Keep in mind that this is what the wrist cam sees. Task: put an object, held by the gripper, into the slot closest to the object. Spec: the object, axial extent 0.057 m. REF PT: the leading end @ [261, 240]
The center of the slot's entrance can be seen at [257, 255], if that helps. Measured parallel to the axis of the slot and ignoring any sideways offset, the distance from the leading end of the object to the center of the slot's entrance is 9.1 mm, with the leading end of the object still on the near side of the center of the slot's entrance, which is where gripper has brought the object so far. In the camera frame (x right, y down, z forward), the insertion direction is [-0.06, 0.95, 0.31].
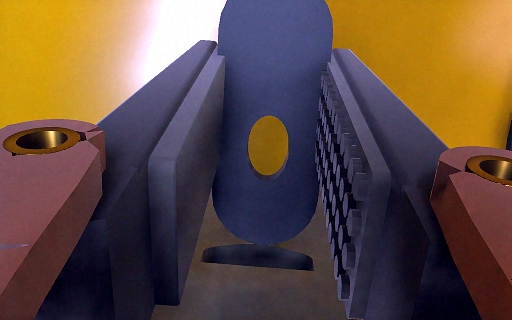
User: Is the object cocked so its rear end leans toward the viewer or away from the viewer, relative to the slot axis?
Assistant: Away
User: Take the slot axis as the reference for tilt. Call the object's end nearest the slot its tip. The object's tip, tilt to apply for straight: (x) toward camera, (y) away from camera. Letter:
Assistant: y
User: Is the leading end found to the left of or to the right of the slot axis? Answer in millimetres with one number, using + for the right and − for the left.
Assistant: +0.7
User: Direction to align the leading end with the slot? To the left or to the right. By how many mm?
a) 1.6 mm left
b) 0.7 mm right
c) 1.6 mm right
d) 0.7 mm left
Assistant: d
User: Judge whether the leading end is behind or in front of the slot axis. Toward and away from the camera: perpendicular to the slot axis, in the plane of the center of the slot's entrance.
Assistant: In front
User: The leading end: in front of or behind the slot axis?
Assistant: In front
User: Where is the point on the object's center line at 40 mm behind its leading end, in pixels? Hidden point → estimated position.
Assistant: [274, 60]
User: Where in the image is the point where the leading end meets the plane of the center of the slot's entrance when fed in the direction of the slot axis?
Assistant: [259, 275]
